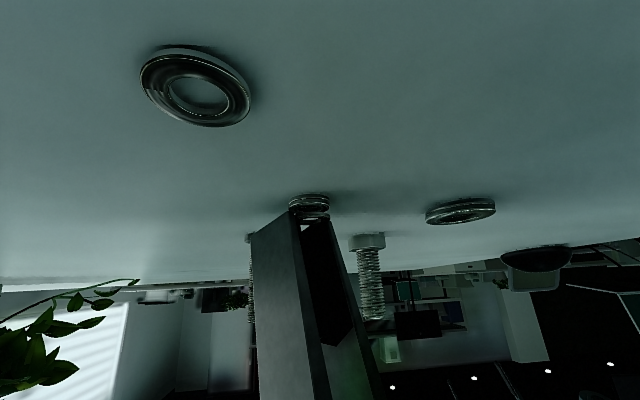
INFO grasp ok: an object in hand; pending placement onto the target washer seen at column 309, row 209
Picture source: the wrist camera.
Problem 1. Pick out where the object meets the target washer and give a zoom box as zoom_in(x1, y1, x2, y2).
zoom_in(270, 160, 370, 260)
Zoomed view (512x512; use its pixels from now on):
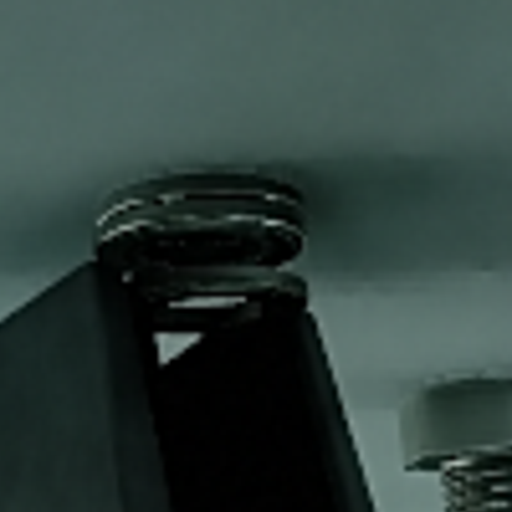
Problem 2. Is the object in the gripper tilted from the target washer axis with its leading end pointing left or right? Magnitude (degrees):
0°
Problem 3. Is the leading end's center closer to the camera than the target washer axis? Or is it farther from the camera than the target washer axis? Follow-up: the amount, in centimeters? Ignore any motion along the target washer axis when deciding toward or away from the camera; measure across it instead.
0.63 cm farther
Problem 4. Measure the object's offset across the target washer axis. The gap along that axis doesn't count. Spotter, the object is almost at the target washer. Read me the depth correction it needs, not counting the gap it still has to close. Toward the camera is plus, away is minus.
+6.3 mm
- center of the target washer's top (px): (199, 253)
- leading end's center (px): (207, 292)
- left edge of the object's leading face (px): (105, 297)
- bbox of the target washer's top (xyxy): [95, 220, 306, 281]
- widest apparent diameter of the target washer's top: 212 px
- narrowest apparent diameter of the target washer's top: 60 px
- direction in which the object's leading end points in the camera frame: [-0.06, -0.94, 0.32]
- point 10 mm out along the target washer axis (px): (204, 360)
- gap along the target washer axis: 0.21 cm
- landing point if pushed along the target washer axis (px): (206, 271)
